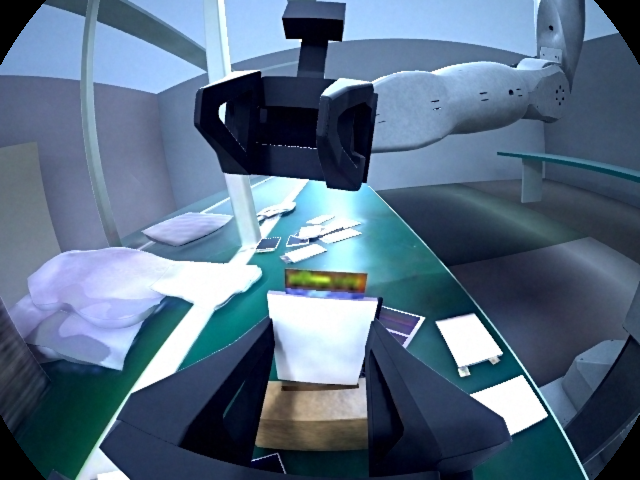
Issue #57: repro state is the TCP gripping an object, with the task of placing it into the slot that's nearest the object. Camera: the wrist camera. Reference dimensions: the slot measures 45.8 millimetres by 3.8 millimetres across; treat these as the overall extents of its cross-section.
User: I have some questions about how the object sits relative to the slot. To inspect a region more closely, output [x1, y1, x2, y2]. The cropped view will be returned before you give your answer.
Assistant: [220, 210, 450, 440]
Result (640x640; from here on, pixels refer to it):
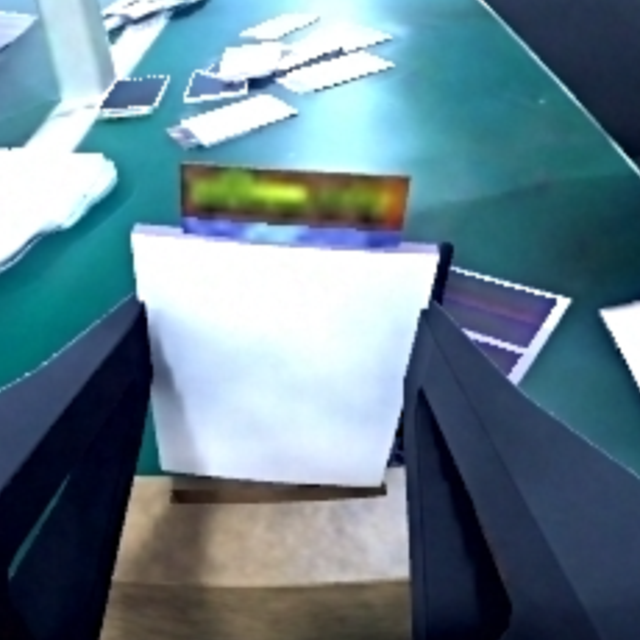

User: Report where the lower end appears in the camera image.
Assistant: (270, 476)

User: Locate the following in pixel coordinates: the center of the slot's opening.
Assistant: (276, 495)

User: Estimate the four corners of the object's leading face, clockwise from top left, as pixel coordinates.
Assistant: (163, 460), (379, 477), (379, 487), (161, 470)

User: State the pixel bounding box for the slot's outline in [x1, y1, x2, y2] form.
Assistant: [169, 482, 386, 503]

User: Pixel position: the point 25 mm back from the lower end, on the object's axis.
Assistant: (276, 405)

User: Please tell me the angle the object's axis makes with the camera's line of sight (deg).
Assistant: 32°

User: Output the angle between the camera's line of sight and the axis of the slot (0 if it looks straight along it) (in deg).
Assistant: 37°

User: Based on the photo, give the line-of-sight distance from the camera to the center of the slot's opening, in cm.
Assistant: 15.4 cm

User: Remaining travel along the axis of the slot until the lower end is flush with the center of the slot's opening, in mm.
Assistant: 6.5 mm

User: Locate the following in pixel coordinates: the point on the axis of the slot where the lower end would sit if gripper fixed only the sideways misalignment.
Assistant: (271, 477)

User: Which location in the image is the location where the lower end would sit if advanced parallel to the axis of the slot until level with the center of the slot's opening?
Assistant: (275, 494)

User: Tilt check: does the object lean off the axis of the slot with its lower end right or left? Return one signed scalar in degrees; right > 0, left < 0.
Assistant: -10

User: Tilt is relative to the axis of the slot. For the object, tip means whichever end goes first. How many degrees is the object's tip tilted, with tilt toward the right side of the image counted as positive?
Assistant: -10°

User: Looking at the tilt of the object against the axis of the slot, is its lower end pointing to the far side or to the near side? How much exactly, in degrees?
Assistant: far side, 9°

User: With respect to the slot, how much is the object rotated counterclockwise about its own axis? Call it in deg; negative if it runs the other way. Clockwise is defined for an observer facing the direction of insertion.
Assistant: 0
